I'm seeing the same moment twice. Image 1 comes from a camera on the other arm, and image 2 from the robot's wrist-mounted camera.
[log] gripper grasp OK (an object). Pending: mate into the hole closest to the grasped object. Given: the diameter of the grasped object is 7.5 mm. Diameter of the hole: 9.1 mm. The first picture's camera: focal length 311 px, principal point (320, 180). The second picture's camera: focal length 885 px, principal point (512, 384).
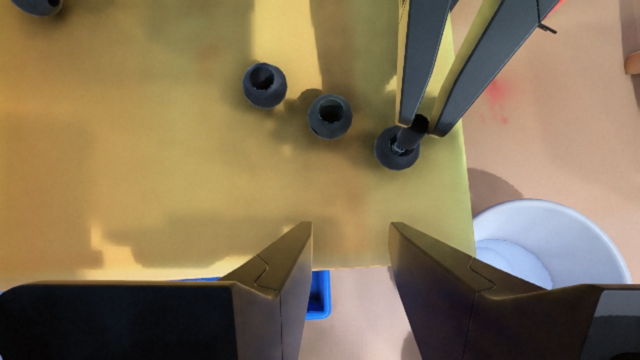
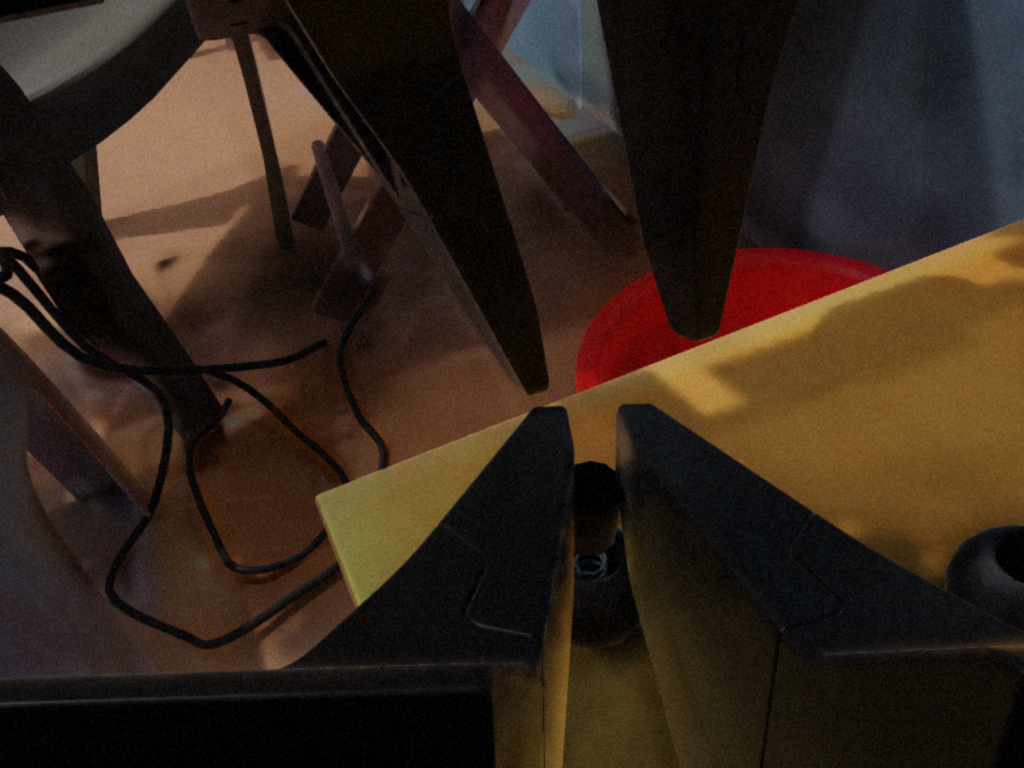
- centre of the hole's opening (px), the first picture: (402, 144)
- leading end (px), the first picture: (407, 140)
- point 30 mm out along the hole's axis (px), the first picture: (432, 121)
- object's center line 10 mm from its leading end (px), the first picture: (415, 127)
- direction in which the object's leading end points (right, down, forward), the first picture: [-0.02, 0.30, 0.95]
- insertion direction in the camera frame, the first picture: [-0.02, 0.10, 1.00]
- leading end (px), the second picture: (587, 532)
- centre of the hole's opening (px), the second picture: (590, 553)
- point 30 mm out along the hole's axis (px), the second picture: (580, 397)
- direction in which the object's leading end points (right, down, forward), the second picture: [0.02, 0.60, 0.80]
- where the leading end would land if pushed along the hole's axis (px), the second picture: (589, 555)
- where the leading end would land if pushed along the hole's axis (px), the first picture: (402, 143)
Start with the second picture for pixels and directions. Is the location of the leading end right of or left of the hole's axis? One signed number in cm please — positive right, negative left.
0.0
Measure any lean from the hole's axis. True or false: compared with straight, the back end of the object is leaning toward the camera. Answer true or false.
true
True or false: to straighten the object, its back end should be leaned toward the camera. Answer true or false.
false
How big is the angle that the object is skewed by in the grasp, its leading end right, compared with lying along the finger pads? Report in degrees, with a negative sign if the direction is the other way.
0
